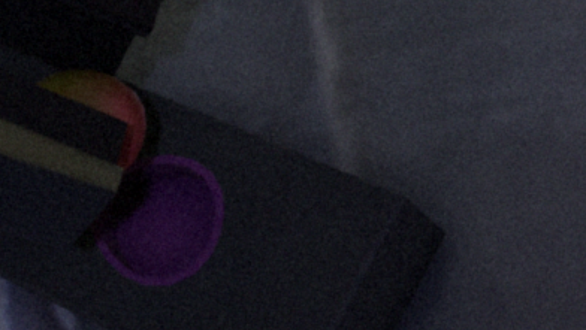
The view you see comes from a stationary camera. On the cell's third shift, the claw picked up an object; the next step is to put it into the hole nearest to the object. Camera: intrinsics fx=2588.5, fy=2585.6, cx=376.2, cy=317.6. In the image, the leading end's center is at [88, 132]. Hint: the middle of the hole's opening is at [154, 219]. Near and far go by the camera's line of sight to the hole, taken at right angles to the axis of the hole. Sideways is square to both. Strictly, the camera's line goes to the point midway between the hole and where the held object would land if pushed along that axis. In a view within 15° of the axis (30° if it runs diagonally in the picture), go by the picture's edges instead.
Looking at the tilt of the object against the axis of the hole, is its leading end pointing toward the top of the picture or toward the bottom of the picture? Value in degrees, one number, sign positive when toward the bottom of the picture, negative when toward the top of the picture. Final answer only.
5

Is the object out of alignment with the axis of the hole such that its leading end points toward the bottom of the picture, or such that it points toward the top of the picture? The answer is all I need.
down
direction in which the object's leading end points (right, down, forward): [0.26, 0.33, 0.91]
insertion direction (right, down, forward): [0.41, 0.32, 0.85]
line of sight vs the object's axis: 32 degrees
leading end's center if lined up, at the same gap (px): [83, 167]

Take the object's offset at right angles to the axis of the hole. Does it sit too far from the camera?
Yes.

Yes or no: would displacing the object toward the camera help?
Yes
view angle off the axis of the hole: 37 degrees

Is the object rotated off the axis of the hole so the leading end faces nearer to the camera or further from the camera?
further
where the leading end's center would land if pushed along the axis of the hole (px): [159, 186]
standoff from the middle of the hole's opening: 22.2 mm
